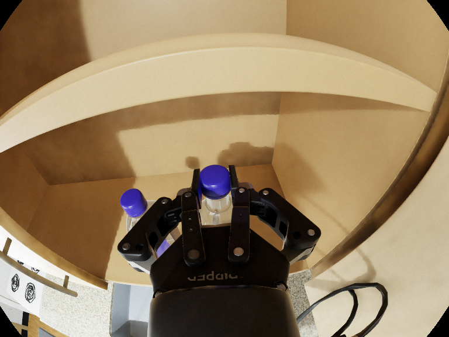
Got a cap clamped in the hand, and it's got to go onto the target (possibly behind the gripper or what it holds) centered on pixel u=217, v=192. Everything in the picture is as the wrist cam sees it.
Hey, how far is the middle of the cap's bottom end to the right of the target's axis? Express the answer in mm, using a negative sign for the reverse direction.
-0.6

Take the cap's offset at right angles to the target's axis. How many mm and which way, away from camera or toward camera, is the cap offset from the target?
4.5 mm toward the camera.

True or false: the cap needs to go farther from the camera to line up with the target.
True

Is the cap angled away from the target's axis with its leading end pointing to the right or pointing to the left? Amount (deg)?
0°

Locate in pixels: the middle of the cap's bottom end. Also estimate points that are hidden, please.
(215, 187)

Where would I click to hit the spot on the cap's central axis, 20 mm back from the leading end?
(214, 173)

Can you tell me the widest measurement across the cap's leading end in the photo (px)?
30 px

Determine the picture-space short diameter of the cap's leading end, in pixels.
23 px

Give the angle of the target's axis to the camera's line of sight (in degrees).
39°

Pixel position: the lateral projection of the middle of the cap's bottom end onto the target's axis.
(216, 184)

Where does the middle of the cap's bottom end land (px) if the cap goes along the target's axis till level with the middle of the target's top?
(216, 195)
